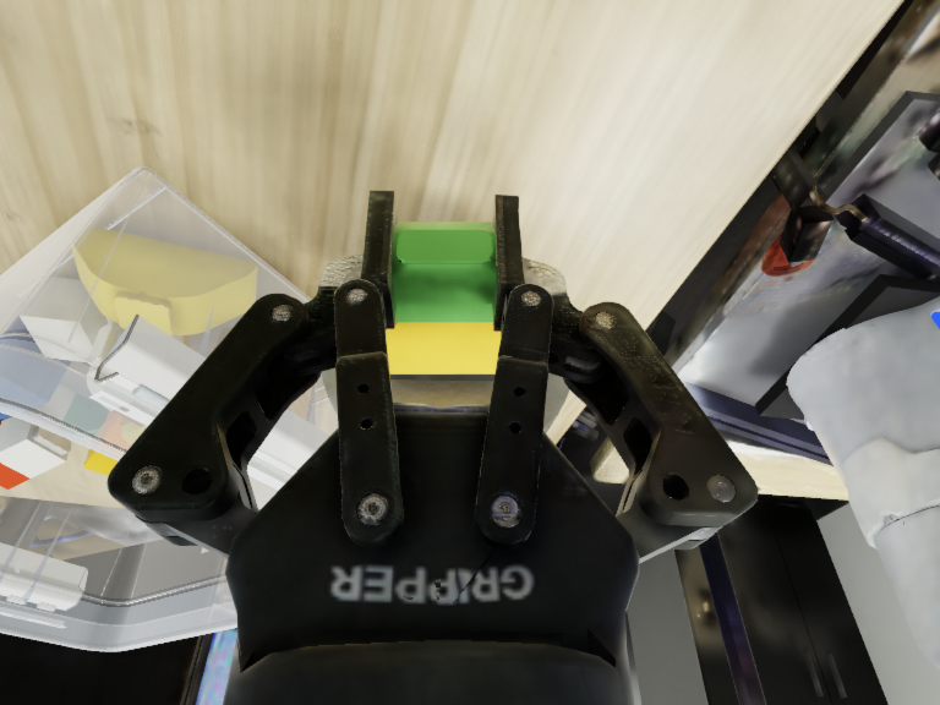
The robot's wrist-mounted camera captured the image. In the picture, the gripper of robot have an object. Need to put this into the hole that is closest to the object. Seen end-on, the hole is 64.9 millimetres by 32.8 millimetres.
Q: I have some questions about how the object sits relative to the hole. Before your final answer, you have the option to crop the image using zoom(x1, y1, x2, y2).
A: zoom(320, 110, 640, 430)
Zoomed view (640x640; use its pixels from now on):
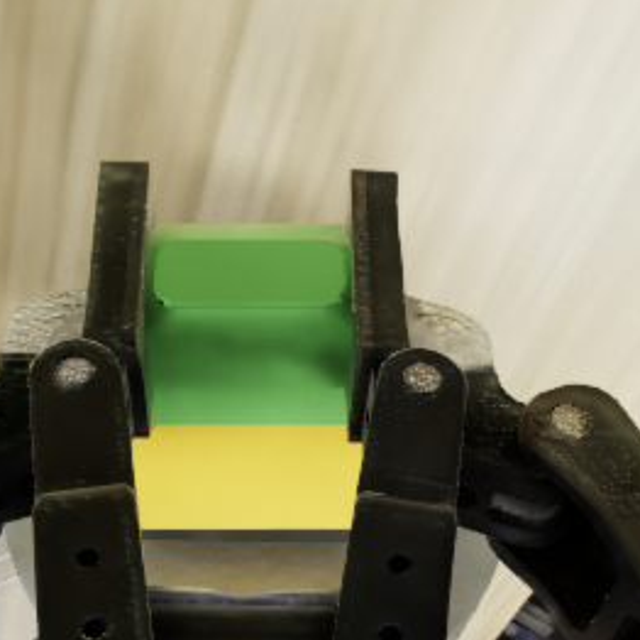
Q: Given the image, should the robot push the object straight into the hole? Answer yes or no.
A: No. Shift the object 2.9 mm away from the camera. Then push it straight in.
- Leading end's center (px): (256, 456)
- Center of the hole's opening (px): (257, 470)
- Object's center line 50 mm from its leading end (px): (251, 336)
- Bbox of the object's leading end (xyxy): [97, 386, 415, 530]
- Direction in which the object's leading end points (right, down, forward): [-0.02, 0.37, 0.93]
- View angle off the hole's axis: 22.3 degrees
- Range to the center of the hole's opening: 25.4 cm
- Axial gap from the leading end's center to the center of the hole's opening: 14.8 mm
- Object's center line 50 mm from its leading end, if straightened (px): (255, 338)
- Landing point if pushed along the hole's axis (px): (257, 482)
